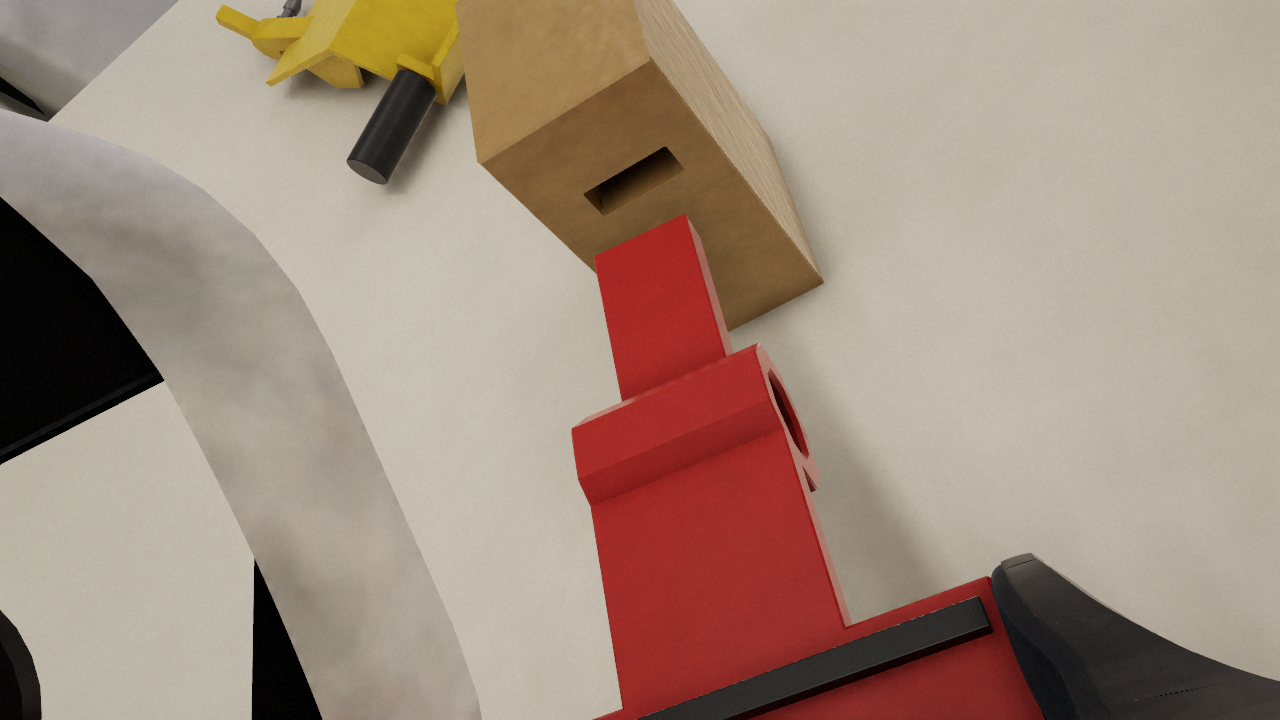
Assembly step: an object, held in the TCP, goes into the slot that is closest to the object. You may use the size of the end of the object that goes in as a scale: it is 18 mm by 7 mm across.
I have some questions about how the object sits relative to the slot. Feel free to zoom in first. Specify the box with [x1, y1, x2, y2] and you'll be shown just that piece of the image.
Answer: [320, 0, 960, 640]
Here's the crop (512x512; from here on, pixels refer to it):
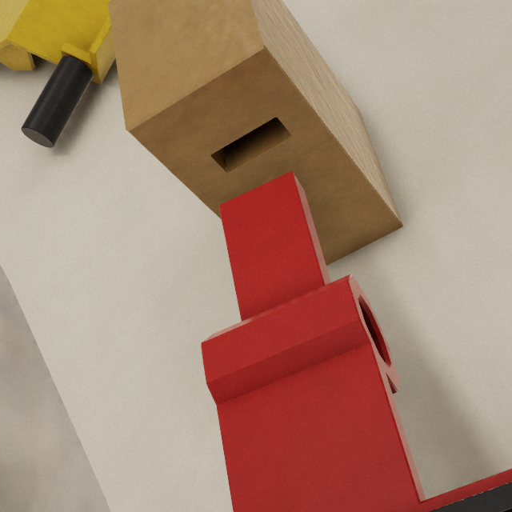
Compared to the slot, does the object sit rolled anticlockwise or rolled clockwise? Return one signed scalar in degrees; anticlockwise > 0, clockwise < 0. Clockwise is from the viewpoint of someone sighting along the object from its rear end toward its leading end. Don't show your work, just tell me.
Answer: -6
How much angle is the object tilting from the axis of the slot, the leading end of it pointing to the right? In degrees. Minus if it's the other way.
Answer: 1
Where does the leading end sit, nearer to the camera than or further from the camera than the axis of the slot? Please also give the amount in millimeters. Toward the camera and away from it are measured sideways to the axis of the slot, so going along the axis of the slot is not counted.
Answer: nearer, 7.0 mm
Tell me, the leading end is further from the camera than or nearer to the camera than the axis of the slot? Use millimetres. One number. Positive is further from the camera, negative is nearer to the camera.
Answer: -7.0
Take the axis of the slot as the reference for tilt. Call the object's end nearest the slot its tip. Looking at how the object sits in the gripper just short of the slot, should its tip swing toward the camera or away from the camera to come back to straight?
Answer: Its tip should swing 4° toward the camera.
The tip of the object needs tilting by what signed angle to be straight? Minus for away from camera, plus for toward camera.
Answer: +4°
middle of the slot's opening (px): [251, 145]
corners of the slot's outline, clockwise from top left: [209, 155], [276, 116], [292, 135], [227, 173]
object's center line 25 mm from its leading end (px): [281, 280]
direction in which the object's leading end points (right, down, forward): [-0.16, -0.74, 0.65]
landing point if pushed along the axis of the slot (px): [242, 125]
